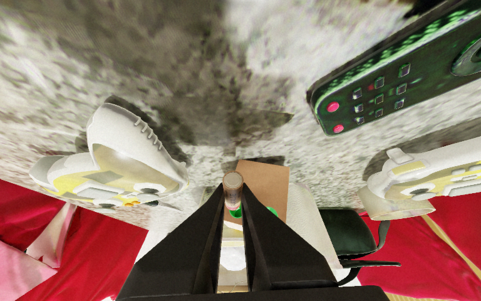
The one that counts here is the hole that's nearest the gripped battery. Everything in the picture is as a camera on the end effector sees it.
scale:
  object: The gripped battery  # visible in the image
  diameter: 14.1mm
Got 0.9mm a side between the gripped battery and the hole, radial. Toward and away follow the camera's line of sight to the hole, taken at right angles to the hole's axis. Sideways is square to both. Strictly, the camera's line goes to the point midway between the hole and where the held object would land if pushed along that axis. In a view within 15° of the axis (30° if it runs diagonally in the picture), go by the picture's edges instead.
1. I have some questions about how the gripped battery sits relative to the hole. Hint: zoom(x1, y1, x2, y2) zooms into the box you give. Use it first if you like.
zoom(170, 160, 270, 260)
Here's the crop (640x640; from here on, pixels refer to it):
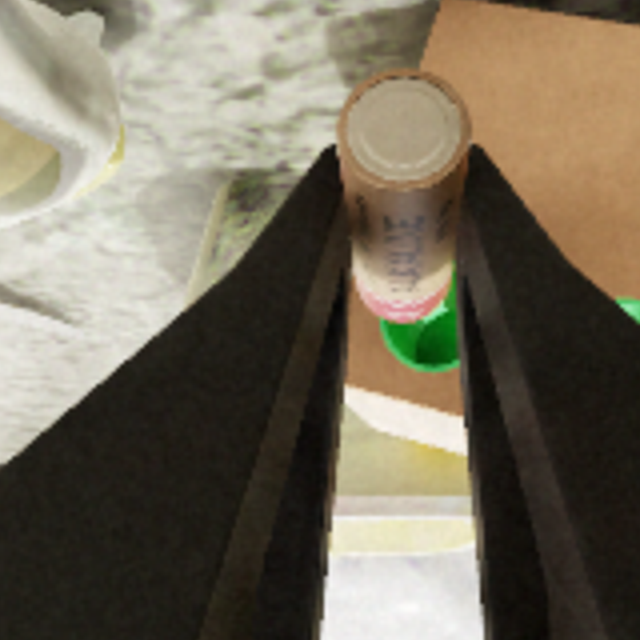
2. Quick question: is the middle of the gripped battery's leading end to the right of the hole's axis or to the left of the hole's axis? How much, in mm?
Left, 2 mm
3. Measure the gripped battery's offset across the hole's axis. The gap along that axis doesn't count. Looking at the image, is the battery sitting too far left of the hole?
Yes
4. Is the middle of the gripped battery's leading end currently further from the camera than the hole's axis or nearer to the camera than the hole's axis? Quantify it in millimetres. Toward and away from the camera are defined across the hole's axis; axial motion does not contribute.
Further, 4 mm
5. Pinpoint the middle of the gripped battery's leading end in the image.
(404, 275)
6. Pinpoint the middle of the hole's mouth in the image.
(434, 311)
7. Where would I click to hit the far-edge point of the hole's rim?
(410, 266)
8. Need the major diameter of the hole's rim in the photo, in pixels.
108 px
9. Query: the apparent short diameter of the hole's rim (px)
100 px
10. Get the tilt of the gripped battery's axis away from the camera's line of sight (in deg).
17.0 degrees
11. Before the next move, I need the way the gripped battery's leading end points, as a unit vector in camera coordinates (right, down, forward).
[-0.04, 0.61, 0.79]
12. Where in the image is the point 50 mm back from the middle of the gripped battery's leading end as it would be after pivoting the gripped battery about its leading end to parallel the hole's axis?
(324, 130)
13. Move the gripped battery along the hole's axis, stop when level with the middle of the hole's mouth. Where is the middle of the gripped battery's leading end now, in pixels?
(415, 295)
